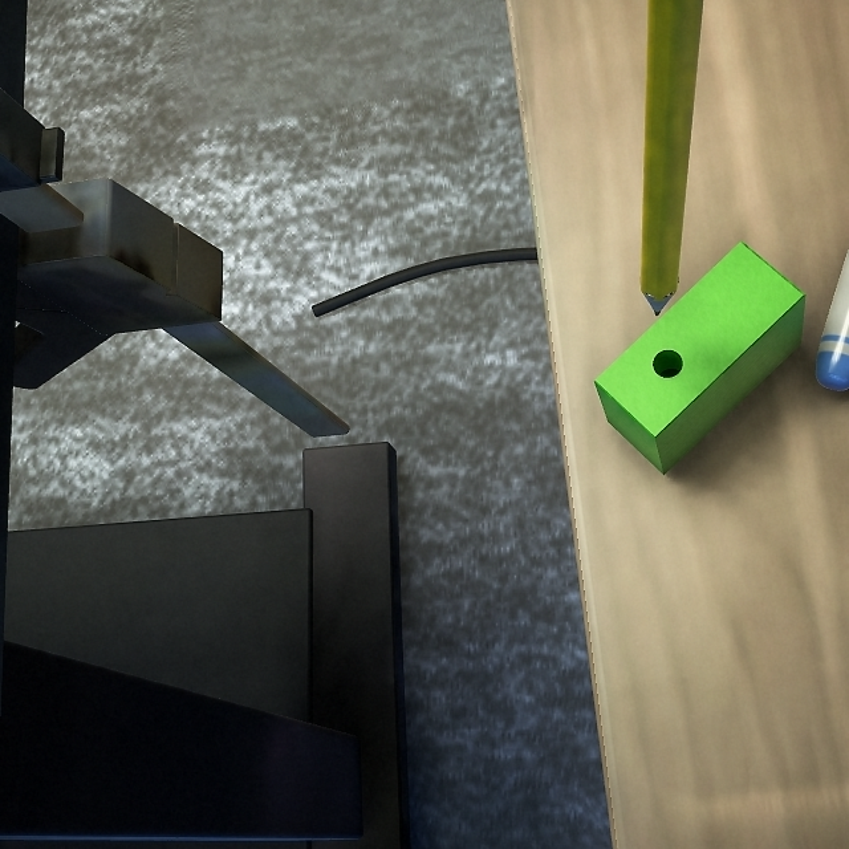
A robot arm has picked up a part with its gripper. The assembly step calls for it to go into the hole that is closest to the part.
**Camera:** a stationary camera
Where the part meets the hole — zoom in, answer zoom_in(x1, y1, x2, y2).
zoom_in(530, 210, 730, 410)
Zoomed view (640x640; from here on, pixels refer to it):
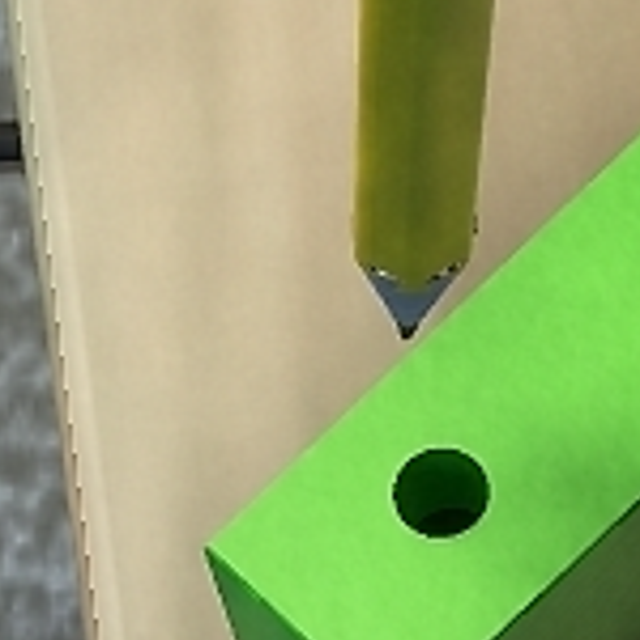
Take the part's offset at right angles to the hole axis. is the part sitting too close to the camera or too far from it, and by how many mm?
too far from the camera, 5.8 mm
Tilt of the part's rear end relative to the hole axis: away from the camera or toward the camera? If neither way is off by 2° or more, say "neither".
neither
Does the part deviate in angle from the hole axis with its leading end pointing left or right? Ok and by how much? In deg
5° left
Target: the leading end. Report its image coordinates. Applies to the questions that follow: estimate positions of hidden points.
[406, 336]
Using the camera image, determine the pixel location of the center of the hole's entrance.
[441, 492]
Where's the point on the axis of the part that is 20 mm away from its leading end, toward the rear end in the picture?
[414, 208]
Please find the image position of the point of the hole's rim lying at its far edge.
[433, 448]
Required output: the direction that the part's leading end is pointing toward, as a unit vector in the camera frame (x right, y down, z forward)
[0.14, 0.30, 0.94]
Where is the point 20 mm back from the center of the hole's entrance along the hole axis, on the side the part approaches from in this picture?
[422, 386]
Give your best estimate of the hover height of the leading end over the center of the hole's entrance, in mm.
14.2
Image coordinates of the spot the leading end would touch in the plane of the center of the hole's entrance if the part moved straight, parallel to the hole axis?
[420, 413]
